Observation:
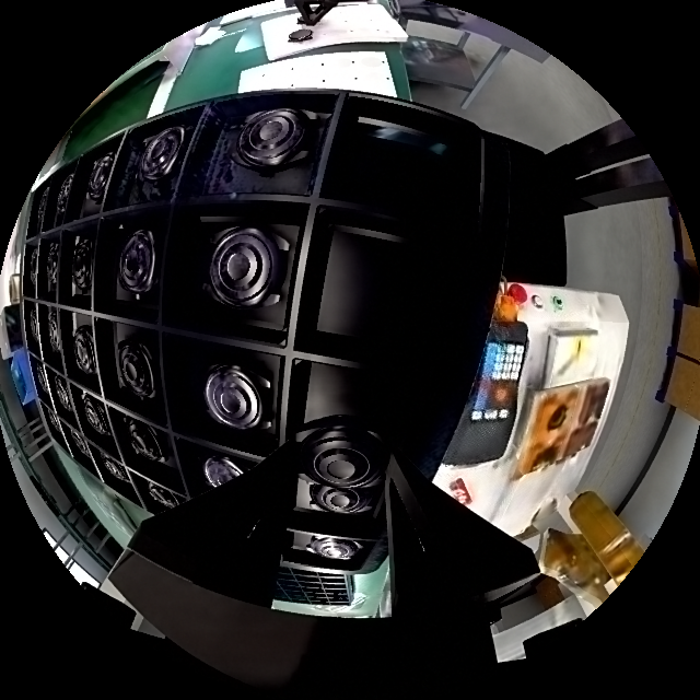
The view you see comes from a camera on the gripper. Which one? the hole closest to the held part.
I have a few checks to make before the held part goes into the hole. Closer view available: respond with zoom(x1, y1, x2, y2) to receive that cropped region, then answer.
zoom(170, 290, 460, 580)
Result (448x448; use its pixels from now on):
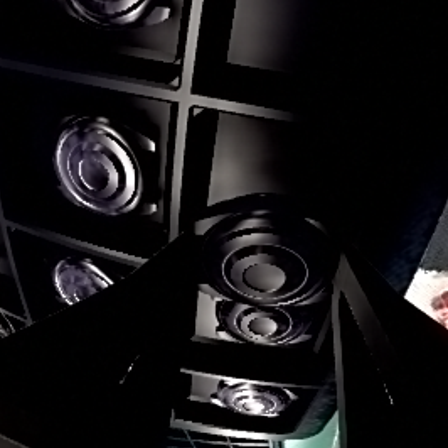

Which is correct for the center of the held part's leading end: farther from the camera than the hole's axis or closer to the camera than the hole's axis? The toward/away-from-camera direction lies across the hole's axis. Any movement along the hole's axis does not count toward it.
Farther

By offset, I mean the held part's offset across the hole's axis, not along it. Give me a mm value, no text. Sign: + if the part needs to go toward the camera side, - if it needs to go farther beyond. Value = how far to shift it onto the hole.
3.2

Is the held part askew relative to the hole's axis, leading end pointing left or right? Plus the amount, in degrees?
1° right

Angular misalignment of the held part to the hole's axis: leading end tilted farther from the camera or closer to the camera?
Closer

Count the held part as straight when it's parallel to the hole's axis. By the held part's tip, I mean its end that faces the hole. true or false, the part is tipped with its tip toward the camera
true

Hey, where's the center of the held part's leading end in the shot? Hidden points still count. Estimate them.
(267, 245)

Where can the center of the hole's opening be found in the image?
(292, 218)

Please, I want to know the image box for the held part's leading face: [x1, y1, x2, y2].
[198, 189, 336, 288]

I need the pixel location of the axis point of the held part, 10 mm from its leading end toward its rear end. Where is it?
(265, 270)

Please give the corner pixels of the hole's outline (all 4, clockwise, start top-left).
(190, 105), (426, 144), (368, 296), (176, 270)

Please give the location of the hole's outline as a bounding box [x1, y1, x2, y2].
[176, 105, 426, 296]

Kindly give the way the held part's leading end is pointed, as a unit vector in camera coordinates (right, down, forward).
[0.03, -0.36, 0.93]

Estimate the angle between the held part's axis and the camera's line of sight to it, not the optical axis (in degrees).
44

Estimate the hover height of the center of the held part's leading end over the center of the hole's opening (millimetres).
9.4

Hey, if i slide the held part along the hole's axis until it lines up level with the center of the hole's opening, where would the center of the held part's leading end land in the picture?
(268, 226)

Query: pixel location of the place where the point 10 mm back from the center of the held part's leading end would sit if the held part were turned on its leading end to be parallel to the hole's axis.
(266, 268)
